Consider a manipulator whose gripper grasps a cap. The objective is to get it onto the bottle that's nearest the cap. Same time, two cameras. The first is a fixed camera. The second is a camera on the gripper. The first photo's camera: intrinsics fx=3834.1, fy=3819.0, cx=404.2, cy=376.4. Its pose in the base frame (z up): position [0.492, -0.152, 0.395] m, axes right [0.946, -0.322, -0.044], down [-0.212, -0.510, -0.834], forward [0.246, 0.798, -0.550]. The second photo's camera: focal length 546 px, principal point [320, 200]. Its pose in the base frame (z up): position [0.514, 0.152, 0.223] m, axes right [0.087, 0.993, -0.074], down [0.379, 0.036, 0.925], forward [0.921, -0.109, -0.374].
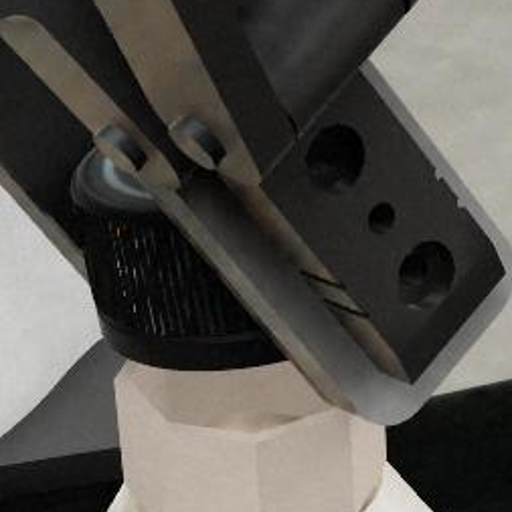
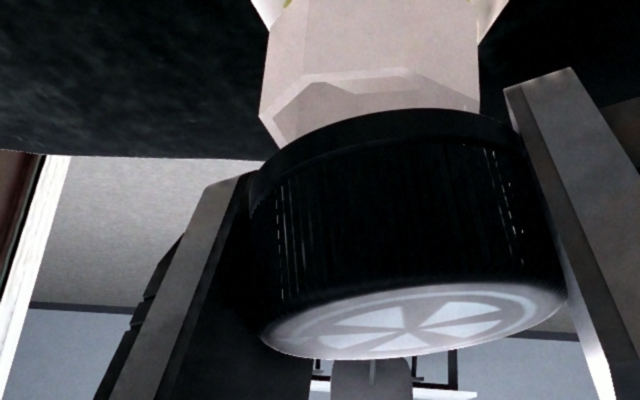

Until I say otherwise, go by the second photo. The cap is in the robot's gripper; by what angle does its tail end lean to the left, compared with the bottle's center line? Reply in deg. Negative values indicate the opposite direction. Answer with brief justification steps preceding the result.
Leading end at [387, 190]
10 mm back along its center line: [400, 272]
If it were straight, that would be at [384, 275]
The difference has a component of 15.7 px to the right
At about 9.37 px/mm, that's 15.7 / 9.37 = 1.7 mm
Its tail end leans asin(1.7 / 10) = 10° that way, so its leading end points to the left
Answer: -10

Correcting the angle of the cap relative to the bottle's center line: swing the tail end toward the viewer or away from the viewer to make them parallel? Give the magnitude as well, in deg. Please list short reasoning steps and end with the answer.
If it were straight, the cap would be seen about 67° from end-on
It's seen about 63° from end-on
Its tail end leans 67 - 63 = 4° toward the viewer, so its leading end points away from the viewer
Answer: away, 4°

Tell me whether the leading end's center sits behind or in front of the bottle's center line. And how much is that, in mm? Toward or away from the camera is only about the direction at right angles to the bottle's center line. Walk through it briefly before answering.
The second photo: leading end at [387, 190], bottle at [370, 132]
The first photo: leading end at [260, 298], bottle at [247, 368]
Let g be the gap along the axis, d the offset away from the second photo's camera, and s the offset to the right in the second photo
s ≈ 2.1 mm
In the second photo it looks 6.6 mm out along the axis: 0.87 g + 0.49 d - 0.01 s = 6.6
In the first photo it looks 1.8 mm across the axis (right is positive): 0.97 d - 0.24 s = 1.8
Solving: g = 6.3 mm, d = 2.4 mm
Answer: behind, 2.4 mm
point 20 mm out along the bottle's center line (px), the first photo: [233, 192]
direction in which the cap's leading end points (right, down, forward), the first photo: [0.17, 0.89, 0.43]
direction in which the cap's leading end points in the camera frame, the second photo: [-0.09, -0.89, 0.46]
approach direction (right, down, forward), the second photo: [0.07, -0.92, 0.37]
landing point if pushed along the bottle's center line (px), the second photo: [388, 142]
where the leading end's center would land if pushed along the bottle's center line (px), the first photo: [265, 352]
